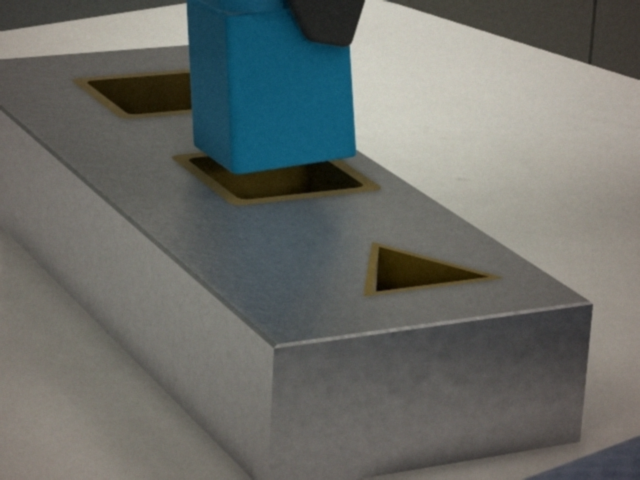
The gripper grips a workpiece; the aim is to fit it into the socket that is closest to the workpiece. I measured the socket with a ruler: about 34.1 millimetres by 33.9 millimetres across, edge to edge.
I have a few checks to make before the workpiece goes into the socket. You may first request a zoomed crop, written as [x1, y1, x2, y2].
[160, 0, 450, 290]
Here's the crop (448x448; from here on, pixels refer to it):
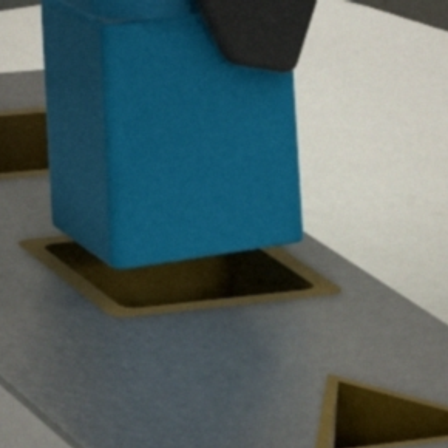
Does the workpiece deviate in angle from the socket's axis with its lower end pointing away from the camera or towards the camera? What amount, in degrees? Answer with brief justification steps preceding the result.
Lower end at [176, 232]
30 mm back along its center line: [165, 50]
If it were straight, that would be at [183, 51]
The difference has a component of 1.8 px away from the camera
At about 1.6 px/mm, that's 1.8 / 1.6 = 1.1 mm
Its back end leans asin(1.1 / 30) = 2° that way, so its lower end points towards the camera
=> Towards, 2 deg
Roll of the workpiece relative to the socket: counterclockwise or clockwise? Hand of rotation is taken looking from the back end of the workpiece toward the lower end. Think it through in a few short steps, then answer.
Across its lower end, its midline runs from [81, 246] to [269, 218]
Matched to the socket, that would run from [83, 248] to [266, 217]
So it's rolled about 4° clockwise
=> Clockwise
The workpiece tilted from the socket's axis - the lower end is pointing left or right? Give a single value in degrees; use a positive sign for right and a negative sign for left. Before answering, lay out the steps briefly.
Lower end at [176, 232]
30 mm back along its center line: [165, 50]
If it were straight, that would be at [183, 51]
The difference has a component of 18.0 px left
At about 6.32 px/mm, that's 18.0 / 6.32 = 2.8 mm
Its back end leans asin(2.8 / 30) = 5° that way, so its lower end points right
=> 5
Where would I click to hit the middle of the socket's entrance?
[177, 266]
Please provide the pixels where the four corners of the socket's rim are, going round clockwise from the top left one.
[40, 244], [227, 226], [318, 288], [124, 309]
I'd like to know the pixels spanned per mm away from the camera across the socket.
1.9
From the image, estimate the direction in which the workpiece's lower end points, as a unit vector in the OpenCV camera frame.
[0.05, 0.95, 0.30]
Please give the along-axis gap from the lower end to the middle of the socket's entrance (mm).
5.7 mm
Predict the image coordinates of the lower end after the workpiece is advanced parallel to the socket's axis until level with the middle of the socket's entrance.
[174, 266]
